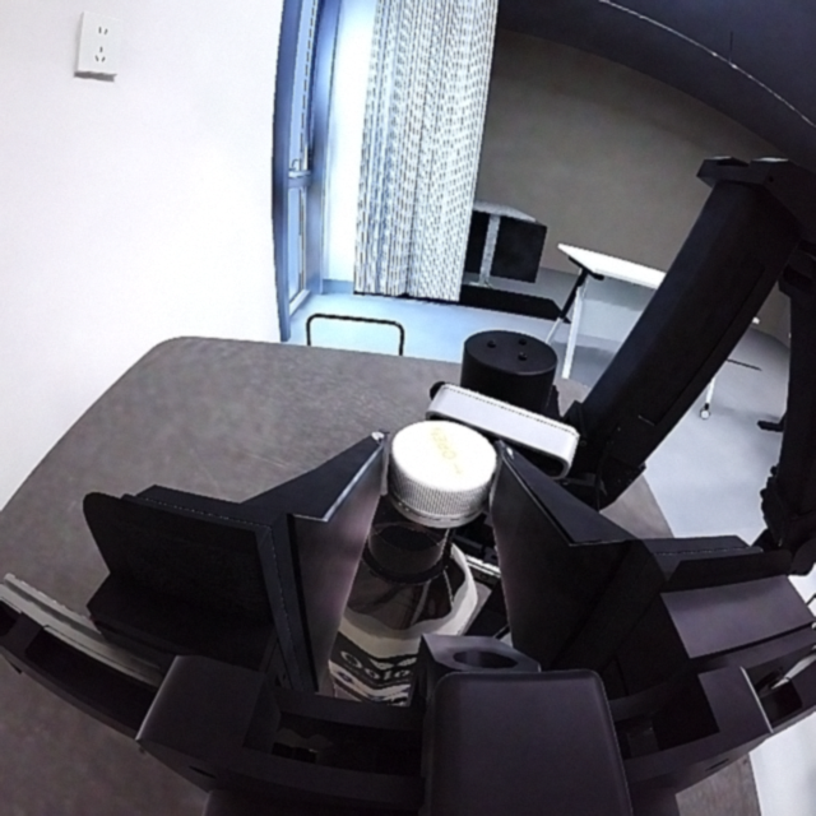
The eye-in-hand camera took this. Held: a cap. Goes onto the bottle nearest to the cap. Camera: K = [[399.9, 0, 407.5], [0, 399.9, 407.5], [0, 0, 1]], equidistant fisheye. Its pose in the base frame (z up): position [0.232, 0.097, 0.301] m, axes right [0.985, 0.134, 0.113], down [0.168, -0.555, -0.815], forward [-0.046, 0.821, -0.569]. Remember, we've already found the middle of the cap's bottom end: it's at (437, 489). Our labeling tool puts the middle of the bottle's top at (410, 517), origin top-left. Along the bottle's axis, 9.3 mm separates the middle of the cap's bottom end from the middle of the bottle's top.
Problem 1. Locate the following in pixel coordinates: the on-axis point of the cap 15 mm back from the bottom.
(445, 450)

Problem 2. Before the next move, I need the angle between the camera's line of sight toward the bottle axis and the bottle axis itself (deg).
39.9°

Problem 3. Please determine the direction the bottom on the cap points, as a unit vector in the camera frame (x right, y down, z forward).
[-0.10, 0.83, 0.54]

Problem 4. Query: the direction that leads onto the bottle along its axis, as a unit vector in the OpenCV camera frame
[-0.11, 0.81, 0.57]

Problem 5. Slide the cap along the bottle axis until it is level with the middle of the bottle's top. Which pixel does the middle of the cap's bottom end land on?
(432, 509)

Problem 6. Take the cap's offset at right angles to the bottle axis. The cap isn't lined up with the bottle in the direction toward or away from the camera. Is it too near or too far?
Too far

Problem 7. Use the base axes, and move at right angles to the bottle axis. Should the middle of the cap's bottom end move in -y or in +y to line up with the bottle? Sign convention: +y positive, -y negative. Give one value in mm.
-4.7

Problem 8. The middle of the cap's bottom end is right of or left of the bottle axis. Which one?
Right

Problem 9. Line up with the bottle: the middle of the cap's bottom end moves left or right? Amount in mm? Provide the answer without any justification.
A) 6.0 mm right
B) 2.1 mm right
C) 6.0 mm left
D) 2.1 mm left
C

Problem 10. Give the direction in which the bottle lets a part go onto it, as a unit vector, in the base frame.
[0.00, 0.00, -1.00]

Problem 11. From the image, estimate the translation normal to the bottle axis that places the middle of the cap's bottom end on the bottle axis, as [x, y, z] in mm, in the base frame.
[-6.3, -4.7, 0.0]

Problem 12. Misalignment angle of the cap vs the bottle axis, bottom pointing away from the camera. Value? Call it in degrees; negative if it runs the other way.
-1.6

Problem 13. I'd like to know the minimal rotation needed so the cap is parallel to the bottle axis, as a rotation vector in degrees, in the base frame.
[2, 1, 0]

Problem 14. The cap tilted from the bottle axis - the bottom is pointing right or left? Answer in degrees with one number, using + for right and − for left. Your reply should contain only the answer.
1.1
